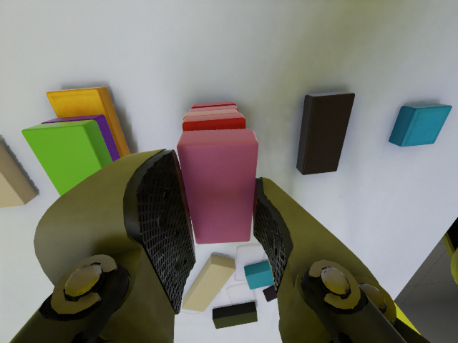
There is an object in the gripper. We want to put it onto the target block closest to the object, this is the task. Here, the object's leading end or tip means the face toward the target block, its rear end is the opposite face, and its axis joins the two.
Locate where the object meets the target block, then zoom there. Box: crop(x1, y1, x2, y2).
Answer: crop(80, 60, 290, 270)
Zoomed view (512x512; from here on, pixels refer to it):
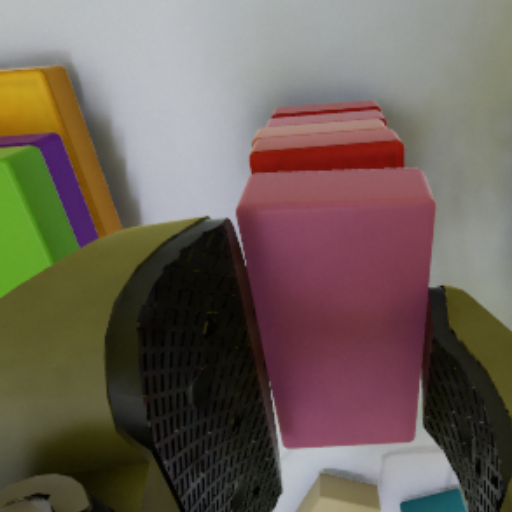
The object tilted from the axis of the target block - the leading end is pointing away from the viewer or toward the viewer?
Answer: toward
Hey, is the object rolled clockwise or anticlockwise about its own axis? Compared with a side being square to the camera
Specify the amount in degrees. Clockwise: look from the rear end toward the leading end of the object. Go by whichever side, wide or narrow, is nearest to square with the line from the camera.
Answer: anticlockwise, 1.3 degrees
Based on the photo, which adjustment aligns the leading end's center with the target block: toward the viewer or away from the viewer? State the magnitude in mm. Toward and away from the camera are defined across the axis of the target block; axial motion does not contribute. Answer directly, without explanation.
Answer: toward, 0.6 mm
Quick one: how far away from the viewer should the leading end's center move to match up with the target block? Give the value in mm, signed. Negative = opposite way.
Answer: -0.6
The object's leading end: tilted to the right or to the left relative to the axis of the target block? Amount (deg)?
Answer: right, 3.5 degrees
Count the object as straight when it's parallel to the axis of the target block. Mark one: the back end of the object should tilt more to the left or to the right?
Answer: right
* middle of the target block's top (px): [339, 284]
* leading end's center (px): [343, 306]
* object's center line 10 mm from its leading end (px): [343, 341]
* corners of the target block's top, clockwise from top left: [244, 151], [407, 139], [408, 381], [288, 395]
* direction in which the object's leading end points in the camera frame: [-0.05, -0.59, 0.81]
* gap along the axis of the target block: 7.7 mm
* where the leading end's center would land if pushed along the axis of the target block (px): [340, 287]
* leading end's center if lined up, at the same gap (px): [342, 304]
